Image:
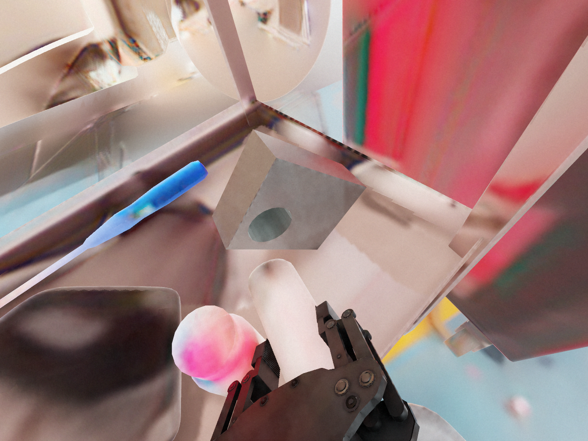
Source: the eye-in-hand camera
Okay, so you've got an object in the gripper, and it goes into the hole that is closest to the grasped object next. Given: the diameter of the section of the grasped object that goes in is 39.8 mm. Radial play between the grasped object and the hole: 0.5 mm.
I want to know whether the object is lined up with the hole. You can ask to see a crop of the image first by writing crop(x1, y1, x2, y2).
crop(170, 140, 430, 400)
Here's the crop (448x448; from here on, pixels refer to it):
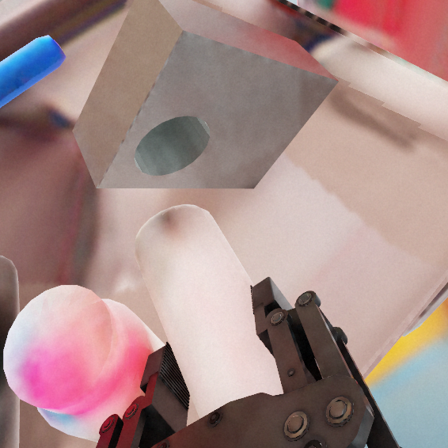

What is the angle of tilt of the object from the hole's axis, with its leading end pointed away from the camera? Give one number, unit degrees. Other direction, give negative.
7

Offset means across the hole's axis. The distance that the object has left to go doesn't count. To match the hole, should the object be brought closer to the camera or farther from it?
Closer

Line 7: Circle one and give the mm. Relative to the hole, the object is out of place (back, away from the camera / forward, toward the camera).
Back, away from the camera, 12.3 mm

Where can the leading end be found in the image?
[171, 231]

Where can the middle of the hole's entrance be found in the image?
[173, 147]

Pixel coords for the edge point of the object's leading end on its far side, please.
[183, 249]

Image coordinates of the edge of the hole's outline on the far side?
[183, 168]

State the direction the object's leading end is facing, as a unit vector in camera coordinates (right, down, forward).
[-0.44, -0.60, 0.67]

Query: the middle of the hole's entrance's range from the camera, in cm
21.2 cm

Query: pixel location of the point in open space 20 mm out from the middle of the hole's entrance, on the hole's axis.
[191, 176]

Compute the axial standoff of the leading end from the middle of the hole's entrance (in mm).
33.6 mm

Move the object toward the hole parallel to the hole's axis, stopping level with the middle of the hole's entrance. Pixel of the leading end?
[145, 179]

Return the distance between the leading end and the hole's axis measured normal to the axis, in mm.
23.6 mm

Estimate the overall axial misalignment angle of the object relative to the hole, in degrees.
7°
